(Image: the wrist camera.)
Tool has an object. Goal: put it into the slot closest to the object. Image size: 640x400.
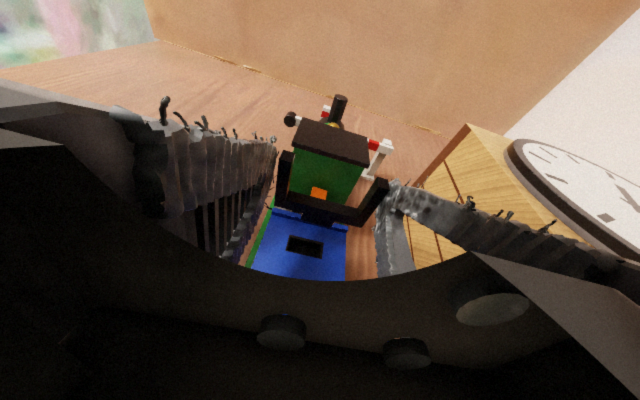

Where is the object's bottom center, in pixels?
(316, 220)
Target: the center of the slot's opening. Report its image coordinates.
(305, 246)
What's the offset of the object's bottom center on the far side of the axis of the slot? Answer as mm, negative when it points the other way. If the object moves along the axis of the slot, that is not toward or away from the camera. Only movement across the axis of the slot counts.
12
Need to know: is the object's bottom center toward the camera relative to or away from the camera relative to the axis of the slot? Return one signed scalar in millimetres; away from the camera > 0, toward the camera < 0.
12
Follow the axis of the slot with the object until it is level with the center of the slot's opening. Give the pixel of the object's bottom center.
(311, 232)
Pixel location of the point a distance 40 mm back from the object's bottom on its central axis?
(334, 174)
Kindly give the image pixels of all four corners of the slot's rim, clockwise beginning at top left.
(290, 236), (322, 243), (320, 257), (287, 249)
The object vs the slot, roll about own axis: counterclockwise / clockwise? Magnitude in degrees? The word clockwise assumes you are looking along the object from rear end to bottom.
0°
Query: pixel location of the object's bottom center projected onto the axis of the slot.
(310, 235)
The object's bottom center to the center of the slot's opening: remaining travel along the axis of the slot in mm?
15 mm
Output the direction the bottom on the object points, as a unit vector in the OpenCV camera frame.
[-0.24, 0.64, 0.72]
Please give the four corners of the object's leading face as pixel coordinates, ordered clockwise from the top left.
(302, 212), (331, 219), (330, 229), (300, 221)
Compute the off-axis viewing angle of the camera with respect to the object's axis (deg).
37°
